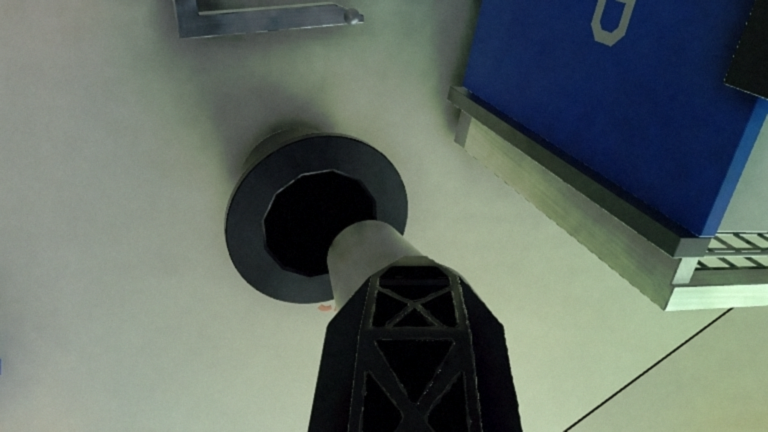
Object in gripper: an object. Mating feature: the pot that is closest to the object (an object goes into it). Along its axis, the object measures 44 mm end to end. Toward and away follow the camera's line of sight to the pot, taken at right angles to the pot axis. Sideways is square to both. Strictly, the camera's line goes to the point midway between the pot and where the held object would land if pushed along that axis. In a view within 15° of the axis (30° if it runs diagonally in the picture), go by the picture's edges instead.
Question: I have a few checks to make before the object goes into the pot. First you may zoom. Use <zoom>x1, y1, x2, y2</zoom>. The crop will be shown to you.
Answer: <zoom>250, 50, 570, 370</zoom>
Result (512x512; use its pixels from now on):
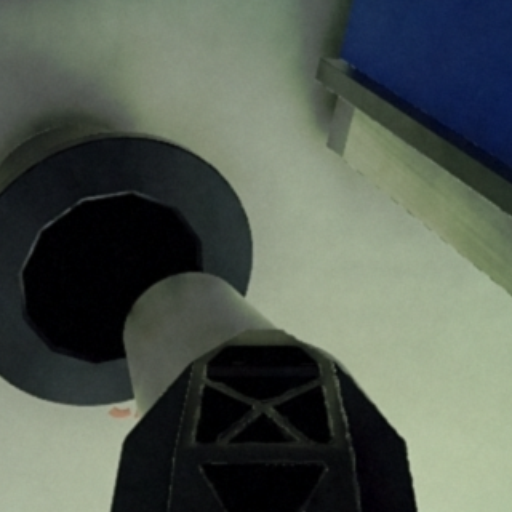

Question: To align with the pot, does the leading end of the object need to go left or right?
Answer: Left

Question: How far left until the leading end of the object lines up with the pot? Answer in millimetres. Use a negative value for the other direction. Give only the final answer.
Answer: 5.7

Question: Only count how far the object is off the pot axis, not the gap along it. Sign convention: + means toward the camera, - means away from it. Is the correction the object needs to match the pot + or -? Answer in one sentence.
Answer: The correction is +.

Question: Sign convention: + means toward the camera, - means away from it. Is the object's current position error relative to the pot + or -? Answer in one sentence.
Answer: The error is -.
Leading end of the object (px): [184, 327]
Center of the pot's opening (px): [113, 280]
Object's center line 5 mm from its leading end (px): [193, 343]
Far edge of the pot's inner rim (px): [154, 343]
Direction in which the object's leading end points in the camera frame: [-0.30, -0.44, 0.84]
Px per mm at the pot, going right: 6.0
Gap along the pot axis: 12.5 mm
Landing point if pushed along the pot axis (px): [160, 291]
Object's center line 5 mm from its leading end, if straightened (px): [194, 342]
